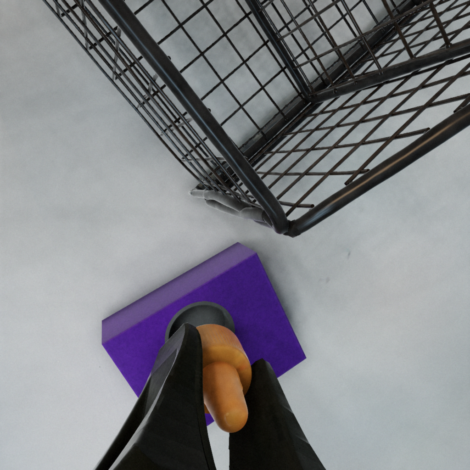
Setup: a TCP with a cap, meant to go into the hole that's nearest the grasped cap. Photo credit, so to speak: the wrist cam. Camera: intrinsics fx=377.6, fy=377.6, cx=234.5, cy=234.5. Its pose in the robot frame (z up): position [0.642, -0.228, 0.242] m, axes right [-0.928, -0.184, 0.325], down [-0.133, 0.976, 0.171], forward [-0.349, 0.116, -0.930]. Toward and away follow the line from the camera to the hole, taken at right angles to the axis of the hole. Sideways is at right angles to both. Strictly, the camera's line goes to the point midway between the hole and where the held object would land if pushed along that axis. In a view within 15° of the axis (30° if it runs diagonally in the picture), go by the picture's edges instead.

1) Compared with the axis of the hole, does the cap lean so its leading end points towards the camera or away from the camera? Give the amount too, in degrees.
away, 2 deg

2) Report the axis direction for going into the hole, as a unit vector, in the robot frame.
[0.00, 0.00, -1.00]

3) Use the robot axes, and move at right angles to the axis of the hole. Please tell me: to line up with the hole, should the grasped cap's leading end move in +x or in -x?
-x

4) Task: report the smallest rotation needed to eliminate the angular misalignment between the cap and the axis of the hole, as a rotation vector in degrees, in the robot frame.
[1, -3, 0]

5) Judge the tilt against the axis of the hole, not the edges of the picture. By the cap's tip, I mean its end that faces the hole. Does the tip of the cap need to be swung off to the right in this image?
No.

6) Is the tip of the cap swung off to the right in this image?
Yes.

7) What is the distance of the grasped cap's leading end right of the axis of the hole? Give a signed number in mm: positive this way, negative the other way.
-2

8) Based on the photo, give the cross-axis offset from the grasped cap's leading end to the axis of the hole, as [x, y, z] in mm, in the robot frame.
[-2.2, -0.8, 0.0]
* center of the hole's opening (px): [200, 335]
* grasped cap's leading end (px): [207, 356]
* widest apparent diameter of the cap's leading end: 72 px
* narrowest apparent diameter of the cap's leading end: 63 px
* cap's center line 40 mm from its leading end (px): [230, 412]
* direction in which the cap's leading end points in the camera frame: [-0.27, -0.17, 0.95]
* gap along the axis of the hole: 21 mm
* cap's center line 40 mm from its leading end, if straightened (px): [236, 411]
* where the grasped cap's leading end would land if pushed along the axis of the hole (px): [196, 336]
